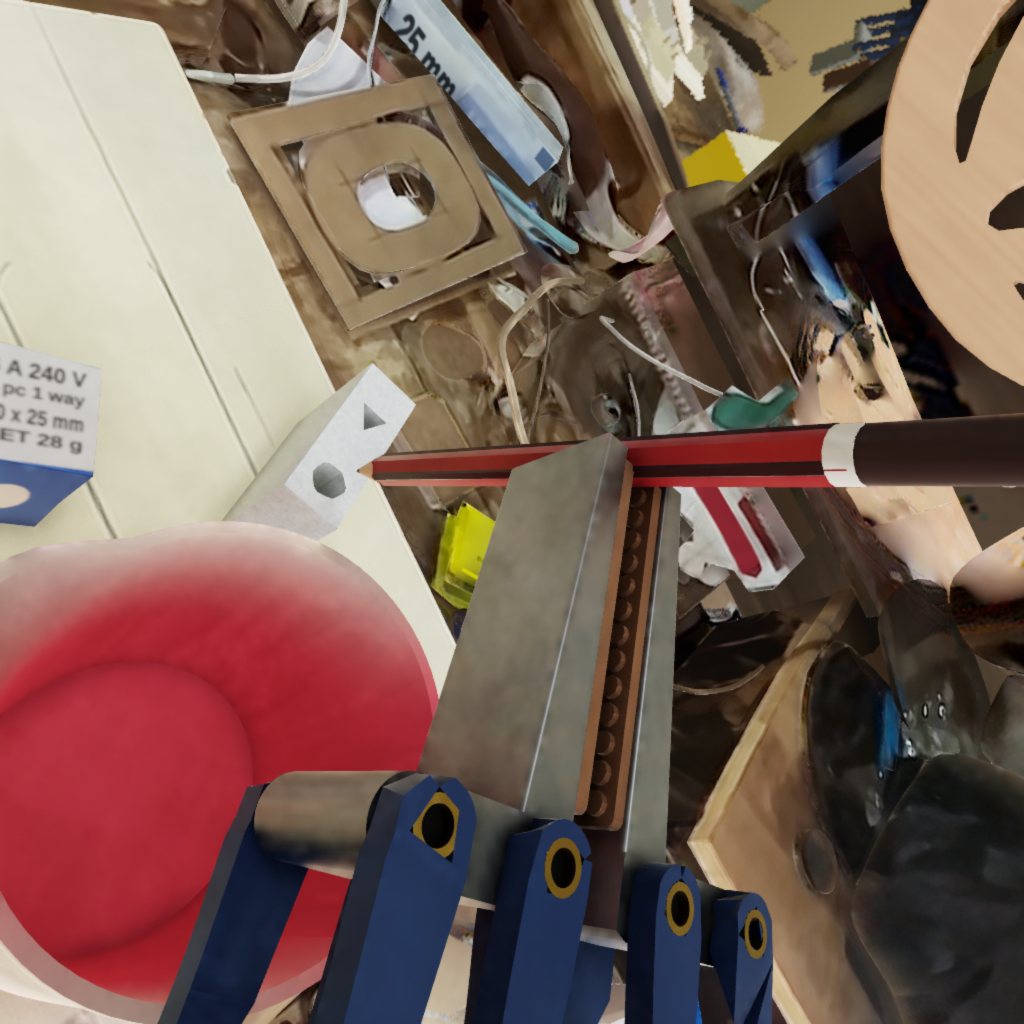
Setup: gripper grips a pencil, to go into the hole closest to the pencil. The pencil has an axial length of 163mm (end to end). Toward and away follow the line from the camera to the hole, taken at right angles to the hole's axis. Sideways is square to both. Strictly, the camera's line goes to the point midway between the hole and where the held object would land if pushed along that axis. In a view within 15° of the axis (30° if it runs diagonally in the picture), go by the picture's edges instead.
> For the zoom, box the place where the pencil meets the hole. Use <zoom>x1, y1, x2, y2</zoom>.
<zoom>250, 390, 440, 580</zoom>
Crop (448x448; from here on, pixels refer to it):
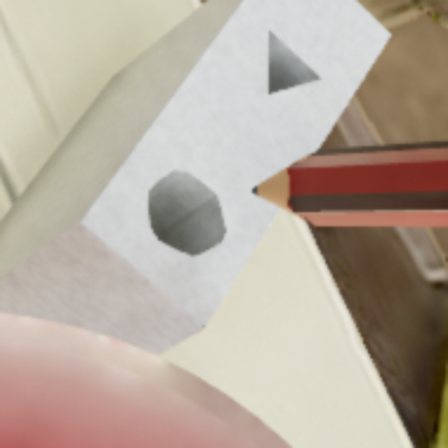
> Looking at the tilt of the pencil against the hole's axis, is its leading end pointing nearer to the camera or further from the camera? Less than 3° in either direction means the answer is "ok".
Further
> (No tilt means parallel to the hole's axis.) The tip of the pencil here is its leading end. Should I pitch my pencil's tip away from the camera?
No.
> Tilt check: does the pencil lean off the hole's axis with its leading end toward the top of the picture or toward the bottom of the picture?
Up
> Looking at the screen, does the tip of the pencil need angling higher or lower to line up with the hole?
Lower
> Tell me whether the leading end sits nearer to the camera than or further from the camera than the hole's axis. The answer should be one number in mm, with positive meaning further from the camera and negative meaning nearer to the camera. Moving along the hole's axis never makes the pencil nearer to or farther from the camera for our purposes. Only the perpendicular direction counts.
-4
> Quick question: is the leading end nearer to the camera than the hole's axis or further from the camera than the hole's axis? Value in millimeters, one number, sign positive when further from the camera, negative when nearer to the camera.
-4
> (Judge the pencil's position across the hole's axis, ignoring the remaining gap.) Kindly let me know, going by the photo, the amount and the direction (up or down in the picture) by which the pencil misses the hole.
Down, 2 mm
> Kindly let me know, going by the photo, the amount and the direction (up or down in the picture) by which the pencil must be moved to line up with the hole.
Up, 2 mm
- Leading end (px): (253,190)
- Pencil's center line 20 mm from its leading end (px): (339,187)
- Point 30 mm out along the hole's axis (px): (326,122)
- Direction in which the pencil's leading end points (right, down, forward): [-0.61, -0.03, 0.80]
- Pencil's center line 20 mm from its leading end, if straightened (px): (354,125)
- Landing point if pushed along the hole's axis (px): (175,240)
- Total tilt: 21°
